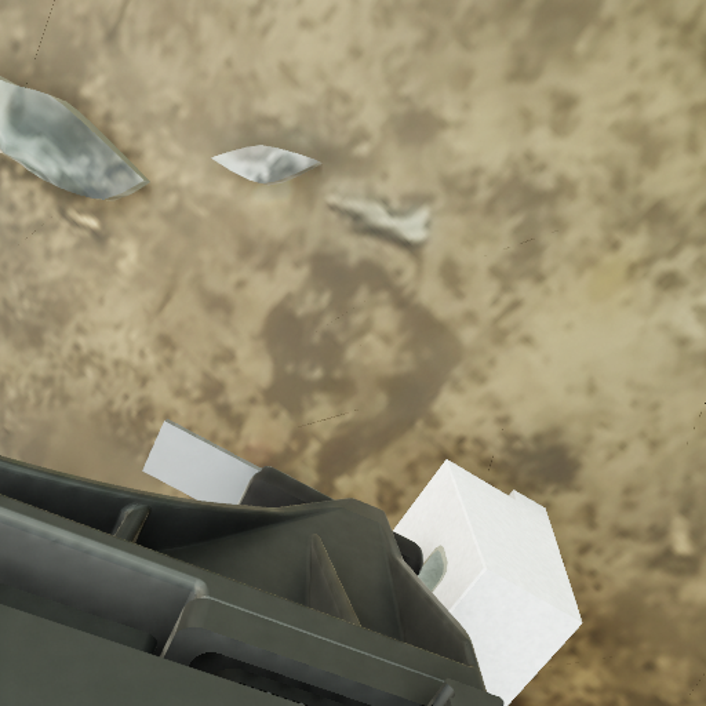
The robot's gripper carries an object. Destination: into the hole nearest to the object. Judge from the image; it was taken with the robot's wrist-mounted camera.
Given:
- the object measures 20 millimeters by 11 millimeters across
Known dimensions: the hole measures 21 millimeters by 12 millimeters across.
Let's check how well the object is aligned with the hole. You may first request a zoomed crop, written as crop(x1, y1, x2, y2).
crop(180, 366, 520, 706)
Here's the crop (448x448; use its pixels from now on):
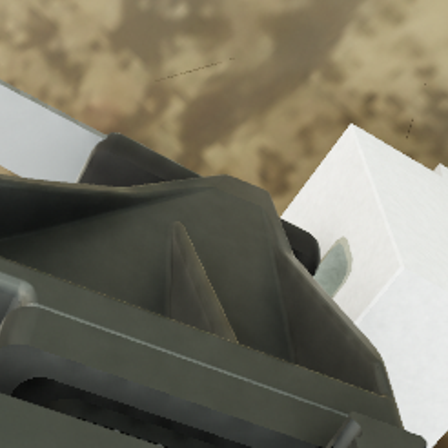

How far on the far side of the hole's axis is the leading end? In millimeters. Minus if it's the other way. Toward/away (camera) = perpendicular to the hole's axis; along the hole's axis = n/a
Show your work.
Leading end at [305, 283], hole at [318, 289]
Gap along the axis ≈ 1.8 mm
Pushed straight in, it lands at [311, 287]
Its miss has a component of 6.5 px to the far side
Scale that way ≈ 2.02 px/mm
Offset = 6.5 / 2.02 = 3.2 mm
Final answer: 3.2

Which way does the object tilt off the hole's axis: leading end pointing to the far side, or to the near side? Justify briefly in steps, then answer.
If it were straight, the object would be seen about 65° from end-on
It's seen about 75° from end-on
Its rear end leans 75 - 65 = 10° to the far side, so its leading end points to the near side
Final answer: near side

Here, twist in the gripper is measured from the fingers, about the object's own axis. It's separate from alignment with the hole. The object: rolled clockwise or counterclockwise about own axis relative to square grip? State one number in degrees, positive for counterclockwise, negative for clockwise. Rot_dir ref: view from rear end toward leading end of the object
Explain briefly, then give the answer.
Across its leading end, its midline runs from [286, 313] to [324, 252]
Square in the fingers, that would run from [286, 312] to [324, 253]
So it's rolled about 1° counterclockwise
Final answer: 1
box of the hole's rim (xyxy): [290, 243, 347, 336]
